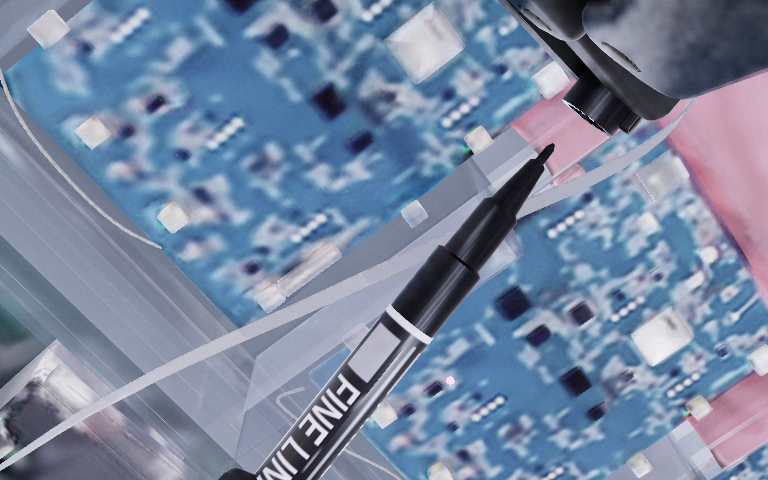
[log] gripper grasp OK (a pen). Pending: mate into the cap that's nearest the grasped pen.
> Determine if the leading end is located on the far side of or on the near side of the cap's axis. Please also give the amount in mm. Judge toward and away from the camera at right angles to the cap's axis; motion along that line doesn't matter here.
0.2 mm to the far side
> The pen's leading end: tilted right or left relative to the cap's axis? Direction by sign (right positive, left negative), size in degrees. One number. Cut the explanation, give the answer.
-0.5
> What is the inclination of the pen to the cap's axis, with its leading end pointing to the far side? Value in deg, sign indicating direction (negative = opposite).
8.5
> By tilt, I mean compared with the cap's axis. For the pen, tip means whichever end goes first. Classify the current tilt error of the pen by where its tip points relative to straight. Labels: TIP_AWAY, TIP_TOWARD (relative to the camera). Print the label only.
TIP_AWAY
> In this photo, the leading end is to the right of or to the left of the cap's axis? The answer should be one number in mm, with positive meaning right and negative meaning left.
-1.6
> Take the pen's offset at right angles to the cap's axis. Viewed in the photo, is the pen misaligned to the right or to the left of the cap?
Left
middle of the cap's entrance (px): [587, 118]
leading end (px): [553, 144]
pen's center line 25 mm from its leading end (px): [464, 254]
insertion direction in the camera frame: [0.61, -0.77, -0.19]
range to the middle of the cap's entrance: 14.0 cm
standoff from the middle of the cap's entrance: 7.0 mm
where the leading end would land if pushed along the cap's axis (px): [579, 112]
